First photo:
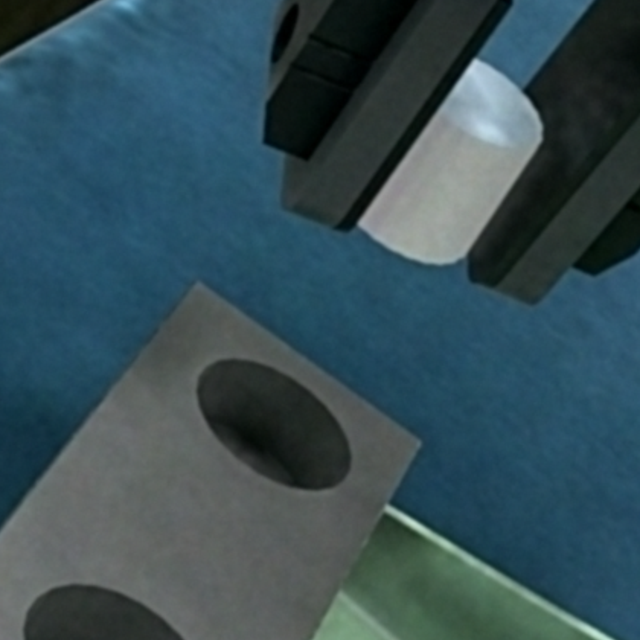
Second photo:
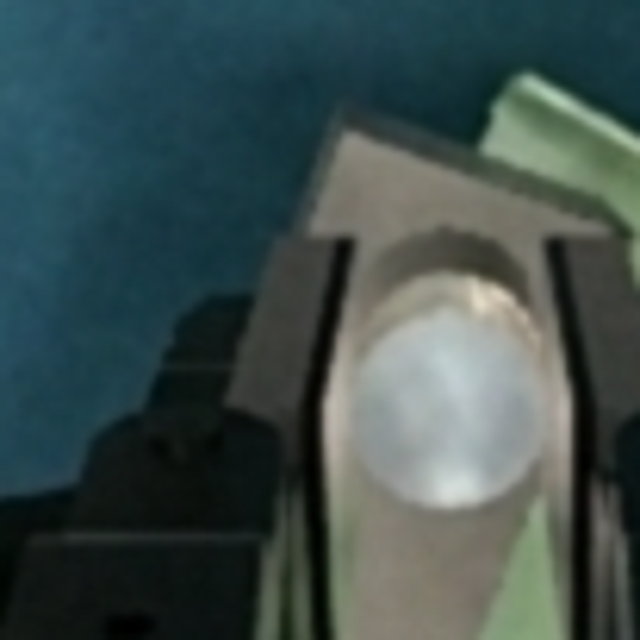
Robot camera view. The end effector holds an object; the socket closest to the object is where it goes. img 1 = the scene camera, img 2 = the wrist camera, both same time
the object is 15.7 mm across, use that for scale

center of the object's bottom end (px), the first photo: (402, 213)
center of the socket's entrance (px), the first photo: (274, 423)
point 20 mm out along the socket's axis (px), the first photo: (370, 296)
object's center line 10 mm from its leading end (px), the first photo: (448, 142)
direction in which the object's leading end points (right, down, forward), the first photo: [-0.51, 0.70, 0.50]
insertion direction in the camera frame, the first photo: [-0.56, 0.68, 0.47]
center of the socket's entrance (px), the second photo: (444, 325)
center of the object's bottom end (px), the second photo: (446, 363)
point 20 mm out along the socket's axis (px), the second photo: (458, 371)
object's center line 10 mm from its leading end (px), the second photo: (447, 392)
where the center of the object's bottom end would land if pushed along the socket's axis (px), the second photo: (428, 297)
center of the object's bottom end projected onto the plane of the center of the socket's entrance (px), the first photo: (261, 401)
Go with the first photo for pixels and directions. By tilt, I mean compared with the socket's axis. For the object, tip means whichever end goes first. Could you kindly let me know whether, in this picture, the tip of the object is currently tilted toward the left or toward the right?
The tip is tilted toward the right.
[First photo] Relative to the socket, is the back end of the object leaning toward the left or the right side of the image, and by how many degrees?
Toward the left side, 3.1 degrees
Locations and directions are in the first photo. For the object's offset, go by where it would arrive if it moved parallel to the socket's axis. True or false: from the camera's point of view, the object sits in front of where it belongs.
False
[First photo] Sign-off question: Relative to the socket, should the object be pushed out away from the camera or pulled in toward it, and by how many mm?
In toward the camera, 2.0 mm
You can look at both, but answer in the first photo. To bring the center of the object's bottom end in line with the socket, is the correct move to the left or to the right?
right
